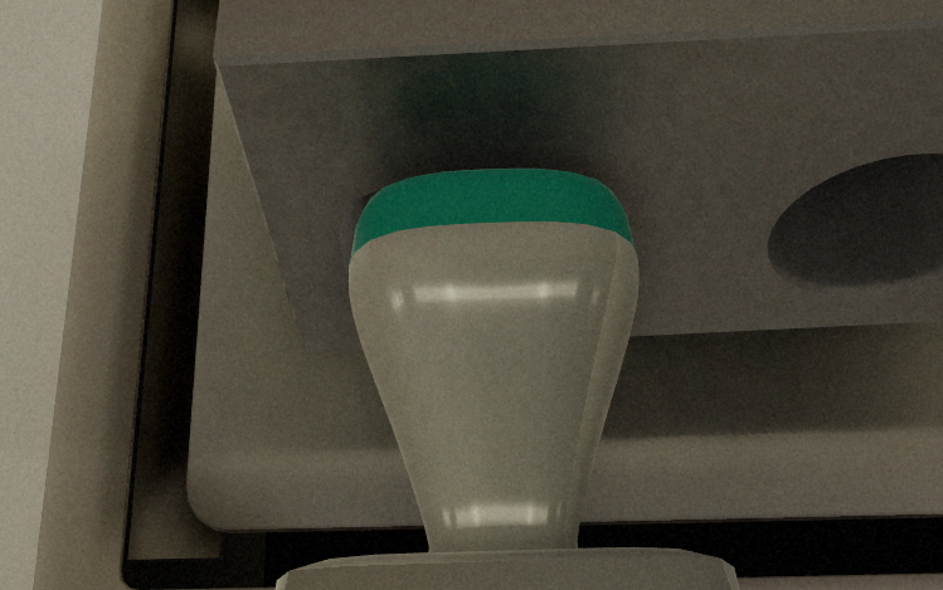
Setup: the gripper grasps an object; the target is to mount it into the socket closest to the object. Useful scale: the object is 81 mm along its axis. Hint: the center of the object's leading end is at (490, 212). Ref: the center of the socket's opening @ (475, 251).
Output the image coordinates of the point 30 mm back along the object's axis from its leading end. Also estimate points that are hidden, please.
(501, 496)

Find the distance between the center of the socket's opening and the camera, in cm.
13.1 cm

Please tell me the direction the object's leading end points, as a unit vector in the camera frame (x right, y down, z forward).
[-0.02, -0.87, 0.50]

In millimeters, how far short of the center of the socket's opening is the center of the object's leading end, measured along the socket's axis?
5.4 mm

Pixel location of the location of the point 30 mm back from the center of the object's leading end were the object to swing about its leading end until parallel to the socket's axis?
(505, 488)

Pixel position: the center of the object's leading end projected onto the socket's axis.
(477, 291)

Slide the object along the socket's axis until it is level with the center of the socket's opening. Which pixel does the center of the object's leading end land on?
(488, 170)

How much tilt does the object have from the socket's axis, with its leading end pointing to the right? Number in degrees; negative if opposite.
1

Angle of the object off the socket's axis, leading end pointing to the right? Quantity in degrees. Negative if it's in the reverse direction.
1

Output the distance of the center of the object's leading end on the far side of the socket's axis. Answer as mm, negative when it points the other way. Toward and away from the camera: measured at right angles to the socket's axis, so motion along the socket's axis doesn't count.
-14.2

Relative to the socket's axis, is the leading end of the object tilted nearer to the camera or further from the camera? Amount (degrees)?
Nearer, 3°

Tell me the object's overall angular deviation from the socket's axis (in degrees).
4°
